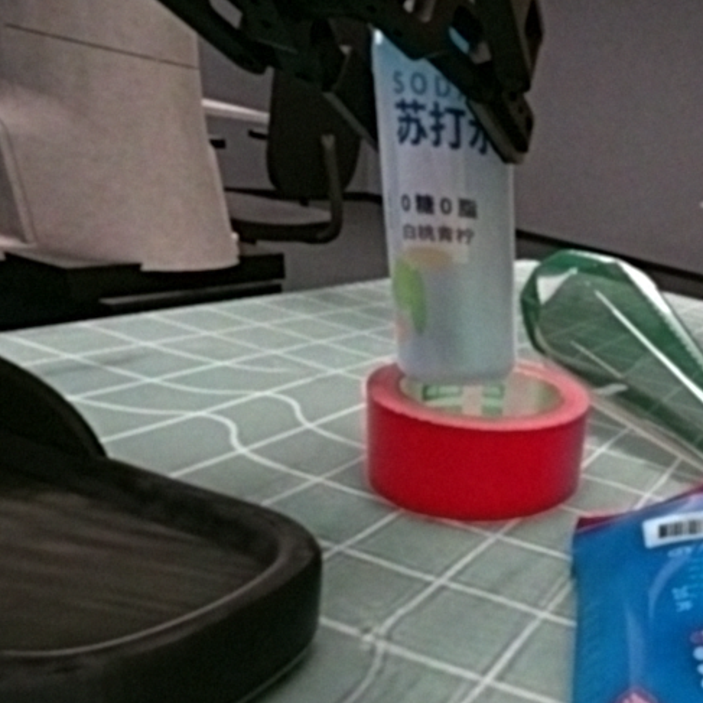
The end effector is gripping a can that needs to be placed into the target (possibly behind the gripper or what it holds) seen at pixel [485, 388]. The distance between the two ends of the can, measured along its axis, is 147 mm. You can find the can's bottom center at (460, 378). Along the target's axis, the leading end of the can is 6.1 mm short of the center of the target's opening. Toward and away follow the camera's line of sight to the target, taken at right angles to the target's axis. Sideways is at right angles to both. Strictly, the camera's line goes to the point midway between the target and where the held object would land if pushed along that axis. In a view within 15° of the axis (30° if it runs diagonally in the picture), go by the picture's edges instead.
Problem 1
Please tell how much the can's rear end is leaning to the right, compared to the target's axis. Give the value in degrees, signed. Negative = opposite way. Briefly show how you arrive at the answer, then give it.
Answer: Bottom at (460, 378)
50 mm back along its center line: (454, 269)
If it were straight, that would be at (465, 272)
The difference has a component of 11.1 px to the left
At about 2.47 px/mm, that's 11.1 / 2.47 = 4.5 mm
Its rear end leans asin(4.5 / 50) = 5° that way, so its bottom points to the right
=> -5

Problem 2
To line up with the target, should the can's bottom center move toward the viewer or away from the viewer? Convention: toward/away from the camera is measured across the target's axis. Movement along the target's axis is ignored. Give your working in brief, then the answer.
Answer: Bottom at (460, 378), target at (485, 388)
Gap along the axis ≈ 6.1 mm
Pushed straight in, it lands at (459, 390)
Its miss has a component of 4.3 px toward the viewer
Scale that way ≈ 0.71 px/mm
Offset = 4.3 / 0.71 = 6.1 mm
=> away

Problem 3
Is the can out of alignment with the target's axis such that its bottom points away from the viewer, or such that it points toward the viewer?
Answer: toward

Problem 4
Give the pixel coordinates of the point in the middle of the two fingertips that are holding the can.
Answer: (452, 136)

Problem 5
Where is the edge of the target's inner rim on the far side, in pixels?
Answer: (485, 364)

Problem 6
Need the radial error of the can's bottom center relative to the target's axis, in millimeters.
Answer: 12.8
